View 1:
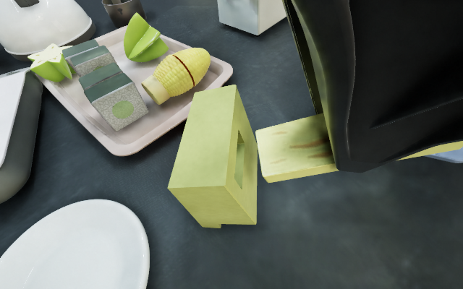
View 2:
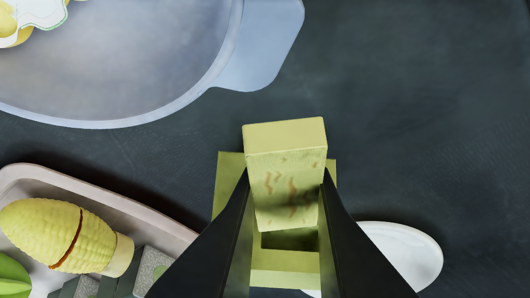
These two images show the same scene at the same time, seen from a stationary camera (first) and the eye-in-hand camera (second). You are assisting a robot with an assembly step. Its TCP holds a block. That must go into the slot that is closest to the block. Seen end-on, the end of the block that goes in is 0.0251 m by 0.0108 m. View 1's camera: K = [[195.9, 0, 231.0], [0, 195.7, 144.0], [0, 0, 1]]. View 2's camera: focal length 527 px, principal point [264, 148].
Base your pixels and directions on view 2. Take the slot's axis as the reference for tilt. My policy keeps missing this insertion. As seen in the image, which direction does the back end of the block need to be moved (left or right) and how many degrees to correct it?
Right, 5 degrees

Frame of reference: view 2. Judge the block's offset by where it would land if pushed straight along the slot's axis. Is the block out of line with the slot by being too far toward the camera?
No

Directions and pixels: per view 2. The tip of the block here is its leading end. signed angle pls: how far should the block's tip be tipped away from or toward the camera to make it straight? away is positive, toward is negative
-6°

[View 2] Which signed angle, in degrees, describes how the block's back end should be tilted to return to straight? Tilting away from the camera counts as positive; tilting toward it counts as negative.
+6°

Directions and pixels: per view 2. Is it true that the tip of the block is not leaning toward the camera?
Yes

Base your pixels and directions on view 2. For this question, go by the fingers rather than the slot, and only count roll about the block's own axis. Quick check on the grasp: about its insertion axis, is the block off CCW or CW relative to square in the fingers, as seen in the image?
CCW

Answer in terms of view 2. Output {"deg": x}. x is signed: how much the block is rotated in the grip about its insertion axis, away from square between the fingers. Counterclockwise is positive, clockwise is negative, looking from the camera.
{"deg": 8}

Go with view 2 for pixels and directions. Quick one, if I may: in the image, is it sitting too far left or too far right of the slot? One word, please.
left

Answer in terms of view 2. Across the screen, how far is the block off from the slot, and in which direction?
4.5 mm to the left

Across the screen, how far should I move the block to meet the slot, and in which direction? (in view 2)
4.5 mm to the right

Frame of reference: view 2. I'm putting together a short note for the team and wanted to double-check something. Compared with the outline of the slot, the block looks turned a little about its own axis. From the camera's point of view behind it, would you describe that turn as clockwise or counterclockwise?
Counterclockwise

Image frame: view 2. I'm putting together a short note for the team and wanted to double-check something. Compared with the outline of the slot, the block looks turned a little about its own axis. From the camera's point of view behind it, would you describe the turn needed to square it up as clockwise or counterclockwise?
Clockwise
